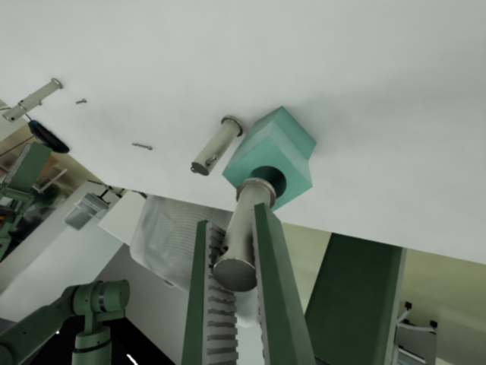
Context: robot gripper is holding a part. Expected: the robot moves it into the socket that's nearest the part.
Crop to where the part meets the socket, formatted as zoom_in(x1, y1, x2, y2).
zoom_in(160, 150, 320, 310)
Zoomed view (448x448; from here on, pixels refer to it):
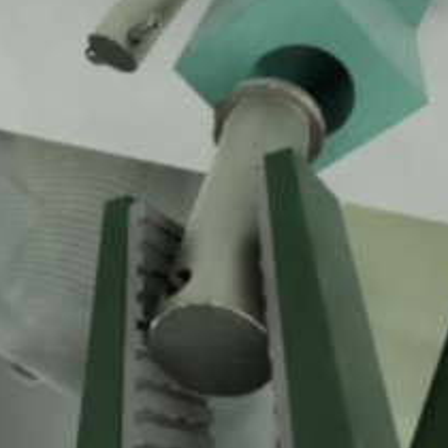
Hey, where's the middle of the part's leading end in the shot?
[268, 126]
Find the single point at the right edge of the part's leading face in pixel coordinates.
[323, 138]
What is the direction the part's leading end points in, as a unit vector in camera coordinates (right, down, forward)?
[0.17, -0.45, 0.87]
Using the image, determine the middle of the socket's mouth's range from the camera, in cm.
16.8 cm
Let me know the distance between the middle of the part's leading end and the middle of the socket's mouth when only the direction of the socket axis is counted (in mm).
18.4 mm
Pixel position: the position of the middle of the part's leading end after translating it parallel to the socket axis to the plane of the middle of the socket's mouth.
[277, 90]
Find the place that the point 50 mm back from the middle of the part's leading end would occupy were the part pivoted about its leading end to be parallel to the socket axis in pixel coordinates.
[231, 279]
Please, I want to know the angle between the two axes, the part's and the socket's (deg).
1°
